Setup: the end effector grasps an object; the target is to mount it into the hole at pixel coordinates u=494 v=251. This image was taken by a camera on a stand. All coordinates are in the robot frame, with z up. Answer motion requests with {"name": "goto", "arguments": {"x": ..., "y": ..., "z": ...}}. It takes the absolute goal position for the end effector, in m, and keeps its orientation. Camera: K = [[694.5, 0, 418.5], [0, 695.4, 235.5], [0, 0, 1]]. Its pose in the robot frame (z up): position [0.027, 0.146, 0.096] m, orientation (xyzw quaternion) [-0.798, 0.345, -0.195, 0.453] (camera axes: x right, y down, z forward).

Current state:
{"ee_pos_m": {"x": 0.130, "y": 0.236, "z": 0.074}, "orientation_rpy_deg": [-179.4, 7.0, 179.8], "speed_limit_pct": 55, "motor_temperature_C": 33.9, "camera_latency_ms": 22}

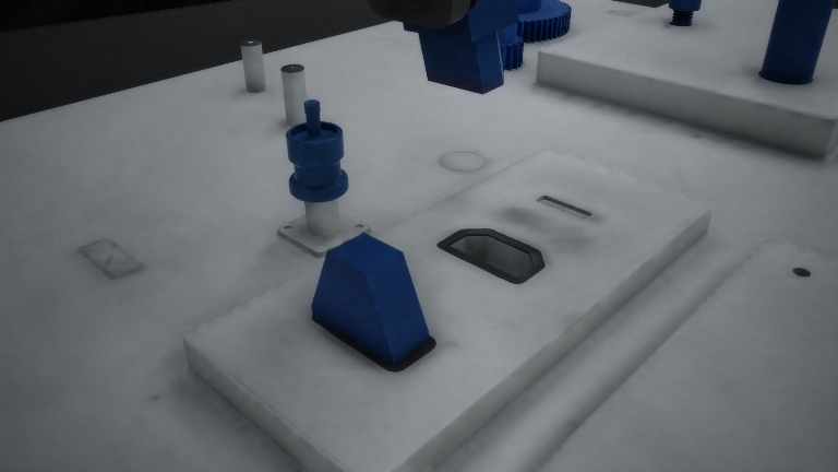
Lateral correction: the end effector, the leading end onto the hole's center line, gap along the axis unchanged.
{"name": "goto", "arguments": {"x": 0.128, "y": 0.226, "z": 0.074}}
